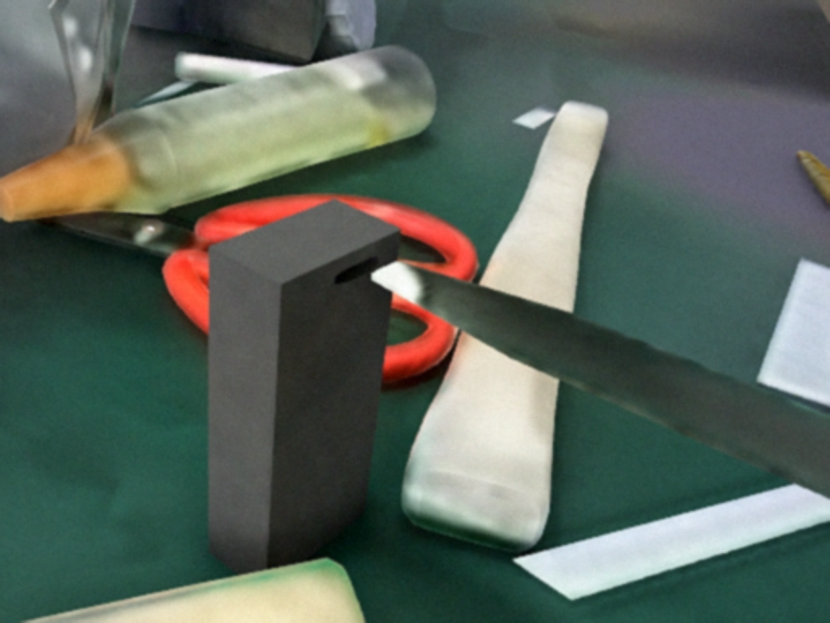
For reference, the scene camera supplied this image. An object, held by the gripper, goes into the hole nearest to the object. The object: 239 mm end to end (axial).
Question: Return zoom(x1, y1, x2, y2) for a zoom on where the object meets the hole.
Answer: zoom(300, 130, 590, 420)
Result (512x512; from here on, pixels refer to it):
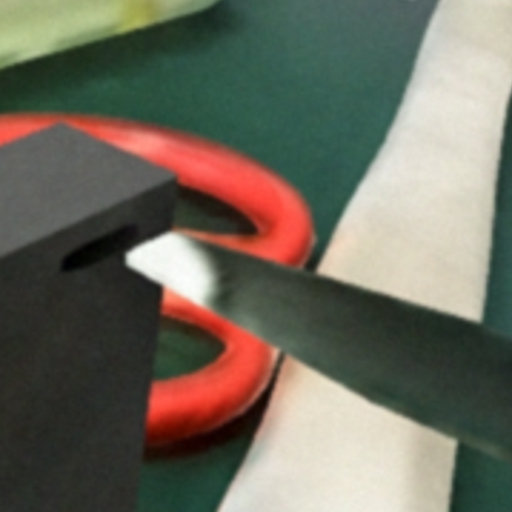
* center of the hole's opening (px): (100, 249)
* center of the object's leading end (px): (150, 247)
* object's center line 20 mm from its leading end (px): (307, 313)
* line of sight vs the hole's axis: 57.5°
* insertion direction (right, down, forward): [-0.79, -0.40, 0.47]
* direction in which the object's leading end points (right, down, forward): [-0.79, -0.35, 0.50]
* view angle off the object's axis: 57.3°
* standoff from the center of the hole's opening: 2.7 mm
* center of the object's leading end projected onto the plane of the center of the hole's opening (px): (130, 237)
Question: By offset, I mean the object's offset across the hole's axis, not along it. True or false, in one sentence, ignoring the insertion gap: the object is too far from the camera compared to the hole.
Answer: True, it is too far from the camera.
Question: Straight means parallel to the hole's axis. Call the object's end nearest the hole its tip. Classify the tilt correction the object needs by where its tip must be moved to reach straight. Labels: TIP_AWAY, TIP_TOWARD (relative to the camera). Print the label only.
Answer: TIP_TOWARD
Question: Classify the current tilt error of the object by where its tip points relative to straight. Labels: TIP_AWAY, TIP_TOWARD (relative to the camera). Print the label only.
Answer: TIP_AWAY
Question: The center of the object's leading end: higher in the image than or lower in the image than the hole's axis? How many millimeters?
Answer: higher, 2.5 mm
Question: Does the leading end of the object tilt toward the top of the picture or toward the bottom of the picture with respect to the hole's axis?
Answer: down
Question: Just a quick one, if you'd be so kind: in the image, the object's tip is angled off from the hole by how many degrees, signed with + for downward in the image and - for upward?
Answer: +2.4°
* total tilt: 3.1°
